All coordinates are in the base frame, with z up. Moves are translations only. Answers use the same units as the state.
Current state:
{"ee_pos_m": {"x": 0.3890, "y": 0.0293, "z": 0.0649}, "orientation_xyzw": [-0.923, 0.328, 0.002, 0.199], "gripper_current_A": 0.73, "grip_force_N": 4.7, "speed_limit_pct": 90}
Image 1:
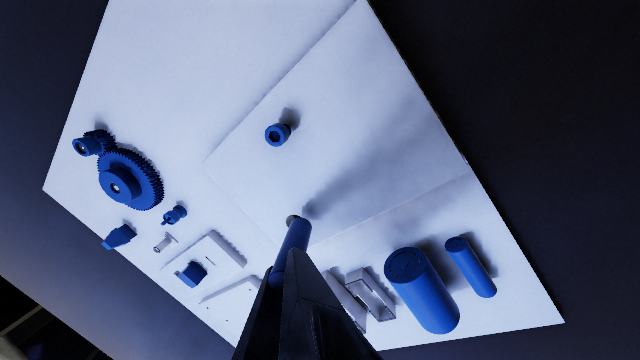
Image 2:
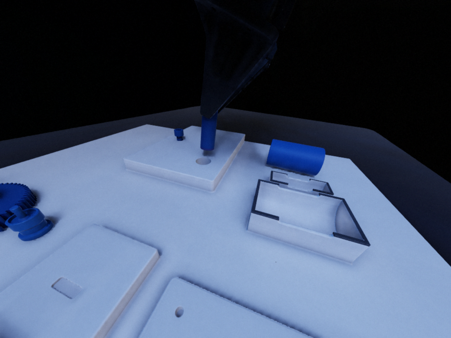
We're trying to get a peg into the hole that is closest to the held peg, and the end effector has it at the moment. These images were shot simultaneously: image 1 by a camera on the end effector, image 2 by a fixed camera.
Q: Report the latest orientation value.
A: [-0.923, 0.328, 0.002, 0.199]
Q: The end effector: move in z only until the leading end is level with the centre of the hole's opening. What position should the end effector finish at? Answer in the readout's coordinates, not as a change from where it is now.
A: {"x": 0.3890, "y": 0.0293, "z": 0.0542}
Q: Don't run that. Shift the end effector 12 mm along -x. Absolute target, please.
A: {"x": 0.3770, "y": 0.0293, "z": 0.0649}
